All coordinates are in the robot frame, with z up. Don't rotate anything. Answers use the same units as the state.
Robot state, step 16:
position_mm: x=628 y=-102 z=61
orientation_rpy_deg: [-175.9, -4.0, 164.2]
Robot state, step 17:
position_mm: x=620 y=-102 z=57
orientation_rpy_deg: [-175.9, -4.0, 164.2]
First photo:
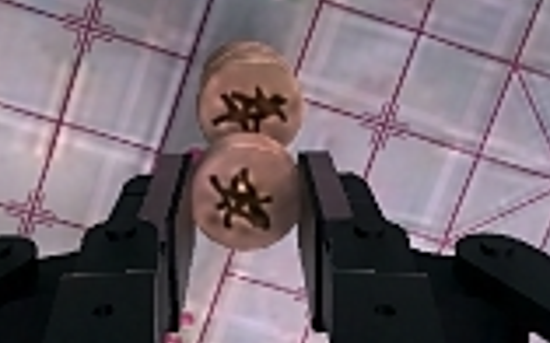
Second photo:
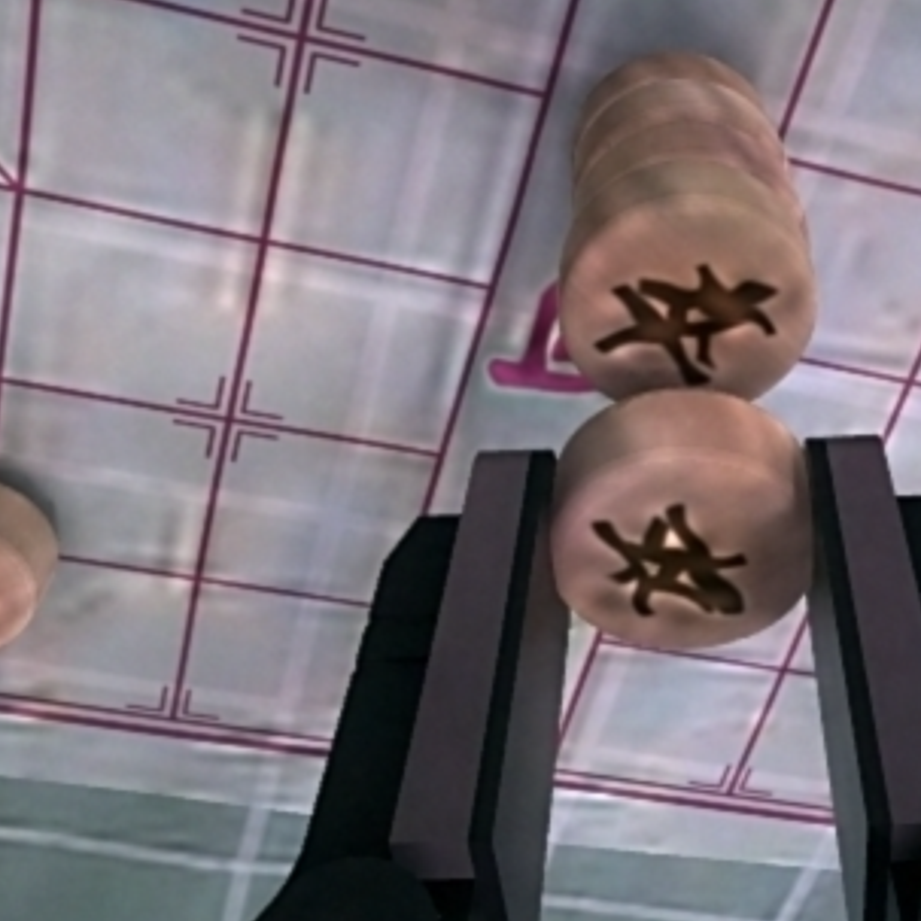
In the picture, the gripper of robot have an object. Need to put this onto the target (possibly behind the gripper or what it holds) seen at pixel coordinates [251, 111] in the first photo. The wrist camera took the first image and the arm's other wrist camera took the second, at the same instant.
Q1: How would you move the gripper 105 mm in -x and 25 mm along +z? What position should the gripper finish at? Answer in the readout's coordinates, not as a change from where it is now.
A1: x=515 y=-102 z=82
